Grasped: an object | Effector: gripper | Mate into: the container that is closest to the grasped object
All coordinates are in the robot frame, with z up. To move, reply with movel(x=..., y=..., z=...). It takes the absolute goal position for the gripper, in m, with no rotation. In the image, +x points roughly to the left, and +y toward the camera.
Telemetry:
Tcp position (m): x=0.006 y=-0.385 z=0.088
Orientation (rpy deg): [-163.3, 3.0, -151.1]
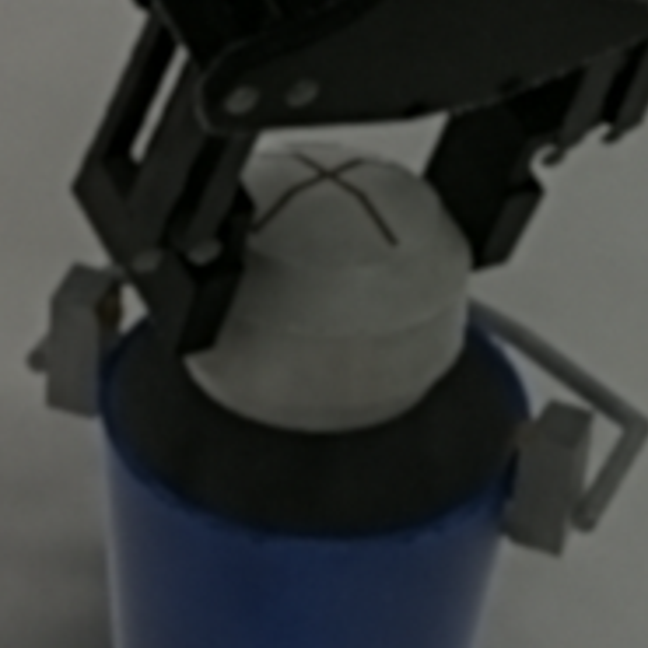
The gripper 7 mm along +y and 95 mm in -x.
movel(x=-0.089, y=-0.378, z=0.088)

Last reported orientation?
[-163.3, 3.0, -151.1]

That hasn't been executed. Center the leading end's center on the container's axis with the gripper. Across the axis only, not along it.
movel(x=0.005, y=-0.383, z=0.088)
